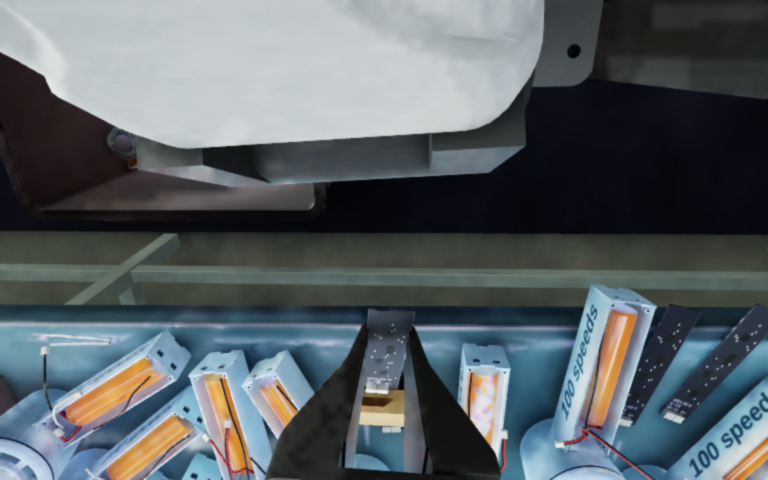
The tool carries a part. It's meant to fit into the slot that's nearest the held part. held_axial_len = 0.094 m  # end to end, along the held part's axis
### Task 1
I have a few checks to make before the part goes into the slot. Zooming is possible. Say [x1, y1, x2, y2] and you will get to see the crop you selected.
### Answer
[350, 330, 460, 440]
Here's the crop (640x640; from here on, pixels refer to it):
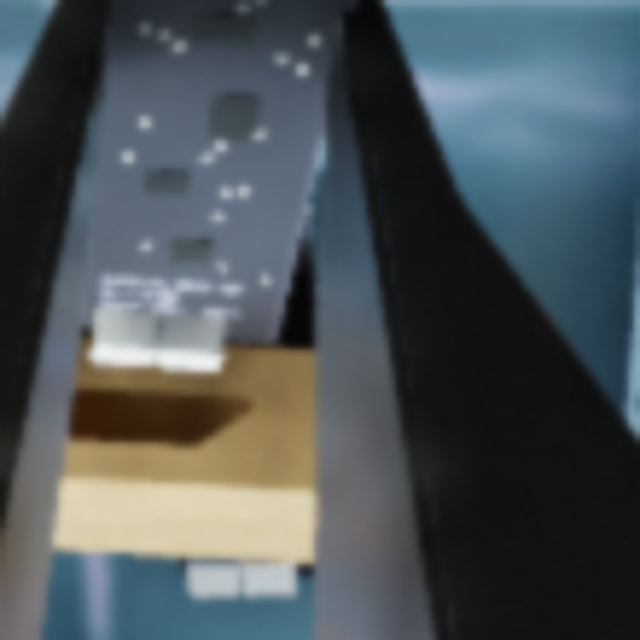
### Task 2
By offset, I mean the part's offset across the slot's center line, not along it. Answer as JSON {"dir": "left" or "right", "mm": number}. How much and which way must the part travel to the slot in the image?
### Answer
{"dir": "left", "mm": 2.9}
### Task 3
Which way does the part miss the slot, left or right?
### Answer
right
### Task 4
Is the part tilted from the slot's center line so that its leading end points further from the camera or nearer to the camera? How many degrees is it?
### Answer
further, 1°
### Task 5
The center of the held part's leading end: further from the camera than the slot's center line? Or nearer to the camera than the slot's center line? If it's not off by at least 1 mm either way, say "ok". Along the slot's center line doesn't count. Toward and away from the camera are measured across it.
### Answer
further
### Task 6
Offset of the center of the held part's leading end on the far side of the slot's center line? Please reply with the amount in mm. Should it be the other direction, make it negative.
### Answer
2.4
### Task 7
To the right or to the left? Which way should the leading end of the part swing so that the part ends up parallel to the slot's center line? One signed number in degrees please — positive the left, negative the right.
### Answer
-4
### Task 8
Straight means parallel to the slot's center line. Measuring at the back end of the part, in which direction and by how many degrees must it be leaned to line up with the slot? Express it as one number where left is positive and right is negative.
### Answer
+4°
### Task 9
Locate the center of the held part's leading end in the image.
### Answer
(177, 348)
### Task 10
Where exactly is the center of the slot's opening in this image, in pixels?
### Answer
(155, 418)
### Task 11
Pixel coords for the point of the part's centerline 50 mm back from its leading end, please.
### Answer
(207, 153)
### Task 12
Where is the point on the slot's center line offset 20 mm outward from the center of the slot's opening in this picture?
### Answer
(148, 350)
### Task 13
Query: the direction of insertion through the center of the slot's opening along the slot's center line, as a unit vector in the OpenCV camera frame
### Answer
[0.02, 0.63, 0.78]
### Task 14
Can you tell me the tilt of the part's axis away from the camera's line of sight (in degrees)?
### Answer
19°
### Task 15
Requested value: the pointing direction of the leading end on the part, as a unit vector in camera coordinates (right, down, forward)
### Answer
[-0.06, 0.61, 0.79]
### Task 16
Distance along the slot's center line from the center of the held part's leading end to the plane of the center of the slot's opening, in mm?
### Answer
13.0 mm
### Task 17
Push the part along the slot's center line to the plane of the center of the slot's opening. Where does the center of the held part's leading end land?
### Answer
(181, 392)
